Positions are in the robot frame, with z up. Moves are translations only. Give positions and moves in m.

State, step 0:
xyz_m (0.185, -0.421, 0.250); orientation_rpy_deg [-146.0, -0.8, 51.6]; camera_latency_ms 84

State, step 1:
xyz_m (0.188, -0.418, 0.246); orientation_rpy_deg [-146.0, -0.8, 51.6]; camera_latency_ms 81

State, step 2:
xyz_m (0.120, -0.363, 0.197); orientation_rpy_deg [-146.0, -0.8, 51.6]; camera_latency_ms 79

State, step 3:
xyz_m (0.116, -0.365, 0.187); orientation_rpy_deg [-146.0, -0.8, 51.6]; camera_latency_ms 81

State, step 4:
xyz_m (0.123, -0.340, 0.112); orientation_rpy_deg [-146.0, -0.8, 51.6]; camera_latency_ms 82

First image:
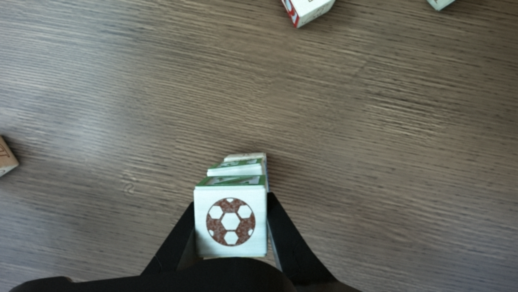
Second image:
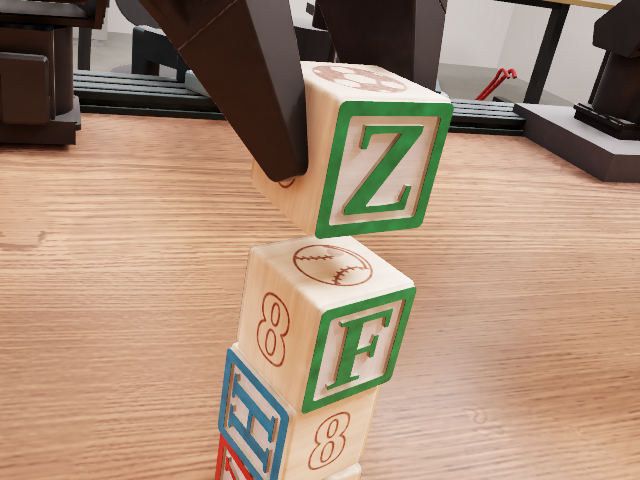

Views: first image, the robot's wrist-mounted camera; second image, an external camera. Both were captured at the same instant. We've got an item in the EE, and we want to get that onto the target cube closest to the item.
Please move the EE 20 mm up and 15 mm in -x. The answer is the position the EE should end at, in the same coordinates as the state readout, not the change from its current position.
(0.108, -0.340, 0.132)
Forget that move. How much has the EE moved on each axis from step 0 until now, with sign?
(-0.062, 0.081, -0.138)
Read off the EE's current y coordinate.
-0.340
